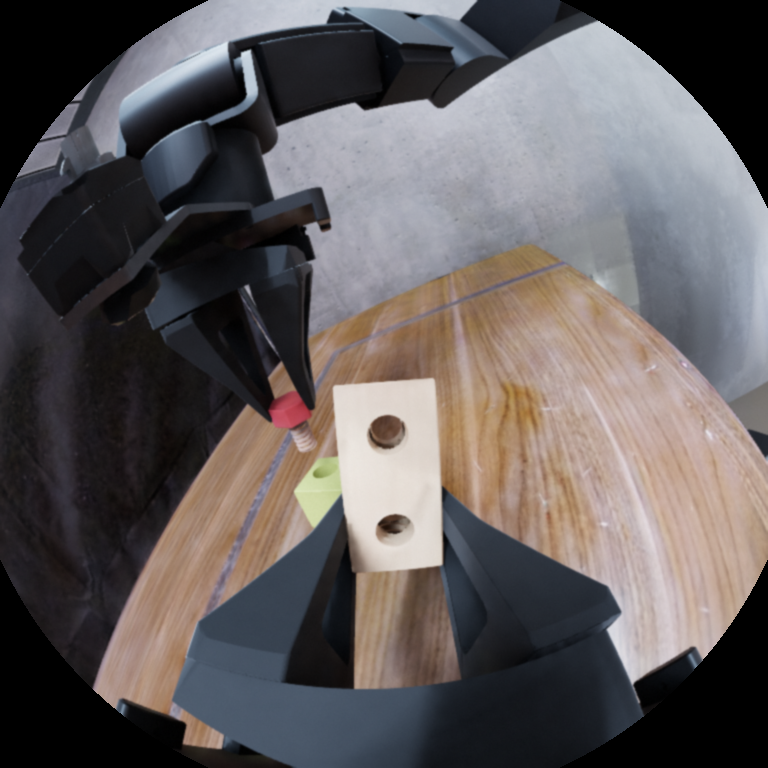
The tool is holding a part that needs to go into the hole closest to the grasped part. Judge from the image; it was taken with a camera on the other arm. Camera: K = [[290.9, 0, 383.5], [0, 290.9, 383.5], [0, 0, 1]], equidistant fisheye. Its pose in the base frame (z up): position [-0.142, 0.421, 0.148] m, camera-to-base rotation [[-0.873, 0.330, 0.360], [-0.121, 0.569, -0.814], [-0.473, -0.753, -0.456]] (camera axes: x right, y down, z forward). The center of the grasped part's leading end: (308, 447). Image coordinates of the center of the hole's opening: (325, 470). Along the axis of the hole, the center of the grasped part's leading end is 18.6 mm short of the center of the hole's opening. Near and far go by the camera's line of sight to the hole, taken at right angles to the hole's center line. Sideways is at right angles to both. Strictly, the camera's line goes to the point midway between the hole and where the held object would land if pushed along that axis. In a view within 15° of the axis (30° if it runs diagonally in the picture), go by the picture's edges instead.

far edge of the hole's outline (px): (322, 465)
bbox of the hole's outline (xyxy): [312, 463, 337, 478]
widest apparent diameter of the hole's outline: 26 px
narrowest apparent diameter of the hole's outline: 12 px
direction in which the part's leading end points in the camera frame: [0.25, 0.89, 0.39]
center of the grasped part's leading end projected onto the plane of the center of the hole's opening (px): (319, 472)

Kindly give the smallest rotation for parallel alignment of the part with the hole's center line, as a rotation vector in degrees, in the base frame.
[7, 3, 2]

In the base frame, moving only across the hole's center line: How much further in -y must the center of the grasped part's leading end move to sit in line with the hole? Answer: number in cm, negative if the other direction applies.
0.15

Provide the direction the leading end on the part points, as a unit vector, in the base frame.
[0.22, 0.15, -0.96]

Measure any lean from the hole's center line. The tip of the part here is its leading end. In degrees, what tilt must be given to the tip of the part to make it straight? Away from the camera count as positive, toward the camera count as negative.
-8°

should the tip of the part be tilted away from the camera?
no
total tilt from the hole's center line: 8°
